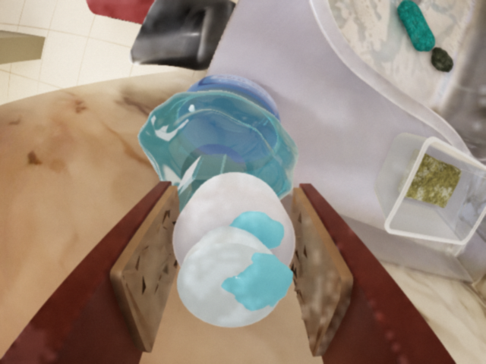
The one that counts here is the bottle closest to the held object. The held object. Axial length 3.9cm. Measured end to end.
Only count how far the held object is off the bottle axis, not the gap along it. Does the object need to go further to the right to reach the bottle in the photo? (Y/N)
N
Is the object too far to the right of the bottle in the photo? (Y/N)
Y
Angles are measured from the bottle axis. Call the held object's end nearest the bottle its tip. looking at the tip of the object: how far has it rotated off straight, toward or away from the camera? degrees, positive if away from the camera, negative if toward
+16°
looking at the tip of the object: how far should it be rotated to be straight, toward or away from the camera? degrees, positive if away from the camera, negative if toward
-16°
